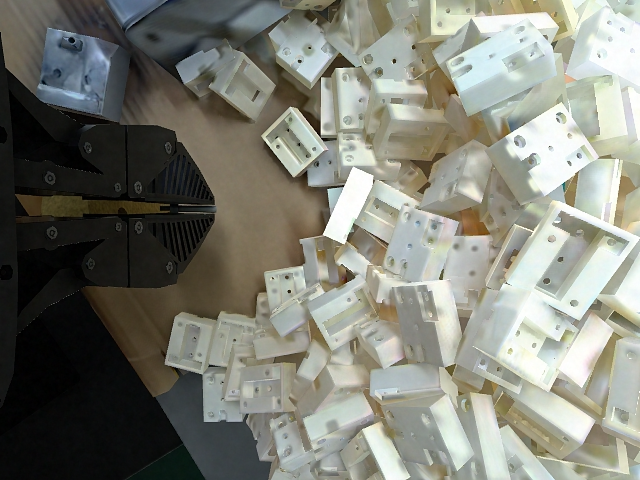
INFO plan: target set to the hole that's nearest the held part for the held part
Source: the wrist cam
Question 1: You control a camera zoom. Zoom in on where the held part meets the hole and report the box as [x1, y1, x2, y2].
[70, 140, 220, 290]
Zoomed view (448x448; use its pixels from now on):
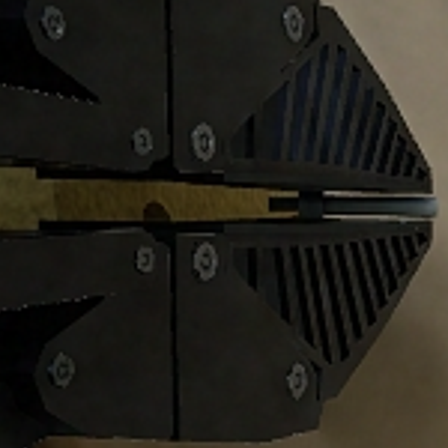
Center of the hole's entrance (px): (158, 225)
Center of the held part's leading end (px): (268, 203)
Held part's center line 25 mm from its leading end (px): (419, 207)
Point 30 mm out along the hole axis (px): (322, 198)
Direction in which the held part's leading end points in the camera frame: [-0.96, -0.01, -0.29]
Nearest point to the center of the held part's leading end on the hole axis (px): (278, 205)
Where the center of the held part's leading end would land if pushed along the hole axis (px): (146, 223)
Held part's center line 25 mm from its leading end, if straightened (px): (409, 180)

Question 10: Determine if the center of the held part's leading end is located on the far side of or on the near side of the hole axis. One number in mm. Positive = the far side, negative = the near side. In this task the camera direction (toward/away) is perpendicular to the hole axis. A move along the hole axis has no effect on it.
-3.6

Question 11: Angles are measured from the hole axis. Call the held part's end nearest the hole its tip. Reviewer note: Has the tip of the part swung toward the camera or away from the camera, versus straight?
The tip has swung 19° toward the camera.

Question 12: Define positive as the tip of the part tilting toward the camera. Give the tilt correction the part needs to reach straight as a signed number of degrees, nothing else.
-19

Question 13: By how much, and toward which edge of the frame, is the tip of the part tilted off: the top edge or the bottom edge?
12° toward the top edge

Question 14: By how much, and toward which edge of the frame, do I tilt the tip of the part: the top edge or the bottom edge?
12° toward the bottom edge
